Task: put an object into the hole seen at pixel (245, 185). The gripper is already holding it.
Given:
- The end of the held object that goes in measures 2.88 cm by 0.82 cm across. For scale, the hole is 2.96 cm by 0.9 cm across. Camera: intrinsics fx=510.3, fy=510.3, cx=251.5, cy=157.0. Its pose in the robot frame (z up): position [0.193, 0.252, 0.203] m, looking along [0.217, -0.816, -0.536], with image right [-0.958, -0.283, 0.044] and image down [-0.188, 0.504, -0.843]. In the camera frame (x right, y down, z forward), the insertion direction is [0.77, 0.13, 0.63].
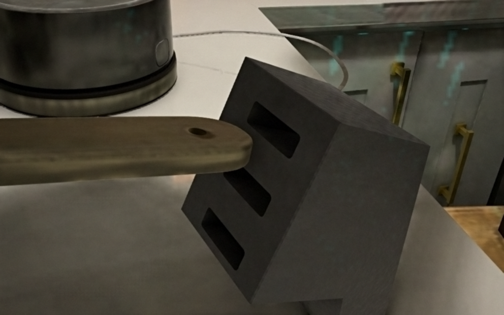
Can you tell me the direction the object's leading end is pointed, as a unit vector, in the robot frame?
[-0.65, -0.73, -0.22]

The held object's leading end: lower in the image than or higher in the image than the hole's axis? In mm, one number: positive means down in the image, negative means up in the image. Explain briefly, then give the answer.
Leading end at (243, 141), hole at (245, 185)
Gap along the axis ≈ 9.5 mm
Pushed straight in, it lands at (264, 145)
Its miss has a component of 42.4 px up in the image
Scale that way ≈ 2.8 px/mm
Offset = 42.4 / 2.8 = 15.1 mm
Final answer: -15.1

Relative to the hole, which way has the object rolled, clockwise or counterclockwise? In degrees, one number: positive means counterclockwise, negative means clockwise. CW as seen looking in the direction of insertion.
+4

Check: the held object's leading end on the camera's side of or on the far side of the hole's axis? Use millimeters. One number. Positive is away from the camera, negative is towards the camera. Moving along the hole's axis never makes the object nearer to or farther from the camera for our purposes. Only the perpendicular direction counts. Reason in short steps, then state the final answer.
Leading end at (243, 141), hole at (245, 185)
Gap along the axis ≈ 9.5 mm
Pushed straight in, it lands at (264, 145)
Its miss has a component of 12.5 px towards the camera
Scale that way ≈ 1.77 px/mm
Offset = 12.5 / 1.77 = 7.1 mm
Final answer: -7.1

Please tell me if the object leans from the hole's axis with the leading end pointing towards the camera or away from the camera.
towards

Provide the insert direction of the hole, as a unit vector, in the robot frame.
[-0.62, -0.66, -0.41]

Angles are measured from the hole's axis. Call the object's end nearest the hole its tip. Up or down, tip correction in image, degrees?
Down 11°

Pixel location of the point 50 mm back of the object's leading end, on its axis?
(97, 147)

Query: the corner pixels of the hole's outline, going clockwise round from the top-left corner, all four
(231, 155), (272, 196), (261, 218), (222, 175)

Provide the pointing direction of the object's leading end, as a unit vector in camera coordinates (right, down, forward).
[0.82, -0.05, 0.57]

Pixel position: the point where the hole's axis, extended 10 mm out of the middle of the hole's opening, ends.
(223, 182)

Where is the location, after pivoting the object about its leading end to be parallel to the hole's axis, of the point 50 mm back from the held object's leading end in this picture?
(103, 115)
